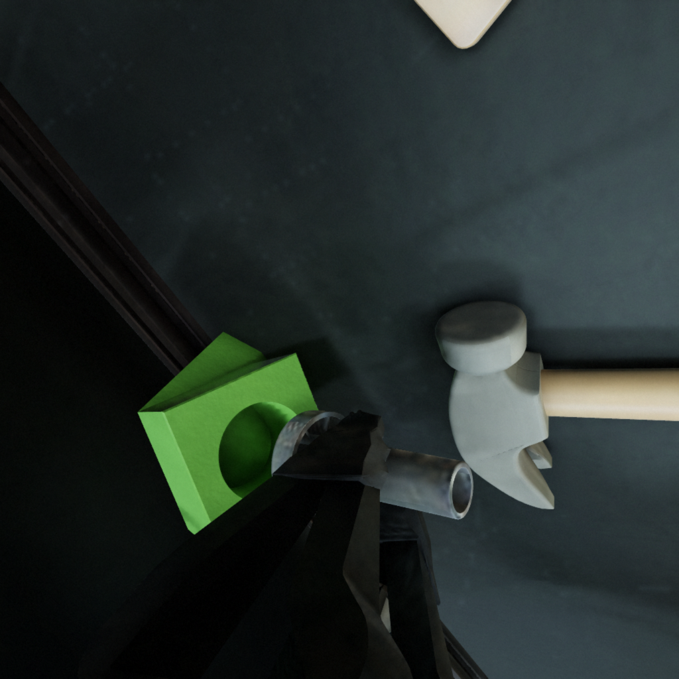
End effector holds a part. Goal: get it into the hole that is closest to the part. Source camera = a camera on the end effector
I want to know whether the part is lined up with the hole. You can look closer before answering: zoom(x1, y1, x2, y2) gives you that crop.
zoom(180, 200, 600, 620)
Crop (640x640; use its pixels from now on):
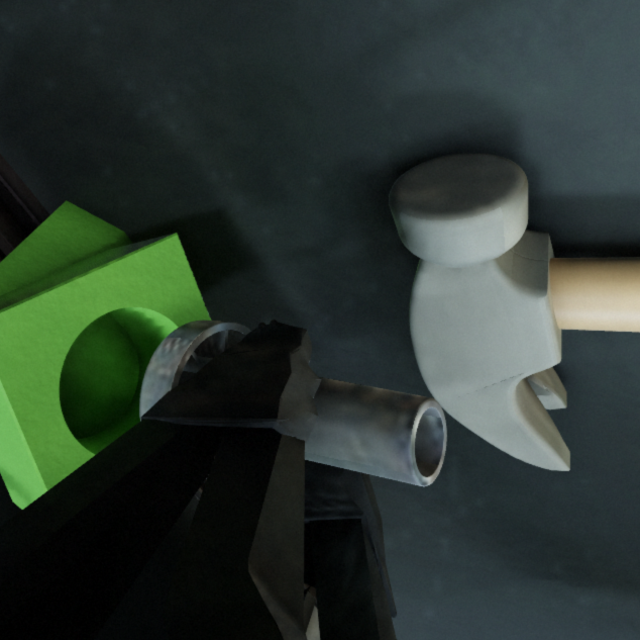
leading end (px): (192, 392)
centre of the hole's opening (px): (132, 382)
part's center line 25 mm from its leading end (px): (281, 410)
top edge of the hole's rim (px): (147, 308)
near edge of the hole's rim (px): (61, 369)
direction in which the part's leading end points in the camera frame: [-0.75, 0.04, 0.66]
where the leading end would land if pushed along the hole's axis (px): (162, 387)
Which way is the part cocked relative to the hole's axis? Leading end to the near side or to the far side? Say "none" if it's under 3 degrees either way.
near side
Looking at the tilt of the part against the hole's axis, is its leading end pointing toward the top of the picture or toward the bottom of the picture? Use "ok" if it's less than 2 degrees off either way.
ok
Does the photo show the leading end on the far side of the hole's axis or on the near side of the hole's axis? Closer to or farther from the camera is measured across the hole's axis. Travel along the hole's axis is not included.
far side
